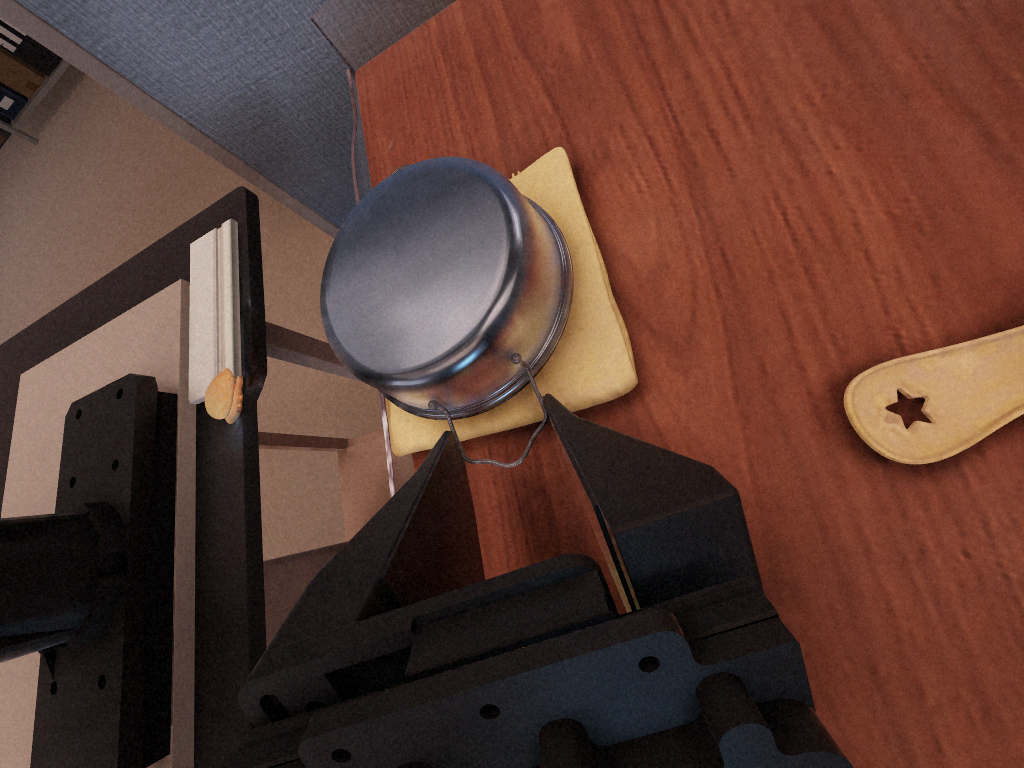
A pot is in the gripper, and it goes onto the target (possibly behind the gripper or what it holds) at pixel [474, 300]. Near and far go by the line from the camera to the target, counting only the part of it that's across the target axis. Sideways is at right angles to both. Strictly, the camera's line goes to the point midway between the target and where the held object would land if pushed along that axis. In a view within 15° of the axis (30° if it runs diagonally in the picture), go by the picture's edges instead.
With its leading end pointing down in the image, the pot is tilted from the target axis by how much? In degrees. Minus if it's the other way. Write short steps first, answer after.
Leading end at (455, 299)
30 mm back along its center line: (411, 265)
If it were straight, that would be at (411, 266)
The difference has a component of 0.9 px up in the image
At about 2.93 px/mm, that's 0.9 / 2.93 = 0.3 mm
Its tail end leans asin(0.3 / 30) = 1° that way, so its leading end points down in the image
Answer: 1
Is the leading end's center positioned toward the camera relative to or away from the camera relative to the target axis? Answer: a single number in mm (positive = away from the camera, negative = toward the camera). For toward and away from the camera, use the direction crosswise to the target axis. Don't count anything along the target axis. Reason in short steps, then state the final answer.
Leading end at (455, 299), target at (474, 300)
Gap along the axis ≈ 2.3 mm
Pushed straight on, it lands at (458, 302)
Its miss has a component of 12.3 px away from the camera
Scale that way ≈ 1.99 px/mm
Offset = 12.3 / 1.99 = 6.2 mm
Answer: 6.2
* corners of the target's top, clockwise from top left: (362, 246), (562, 144), (637, 380), (388, 453)
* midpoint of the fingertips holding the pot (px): (503, 427)
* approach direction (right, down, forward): [0.37, 0.19, 0.91]
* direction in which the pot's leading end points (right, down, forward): [0.37, 0.20, 0.91]
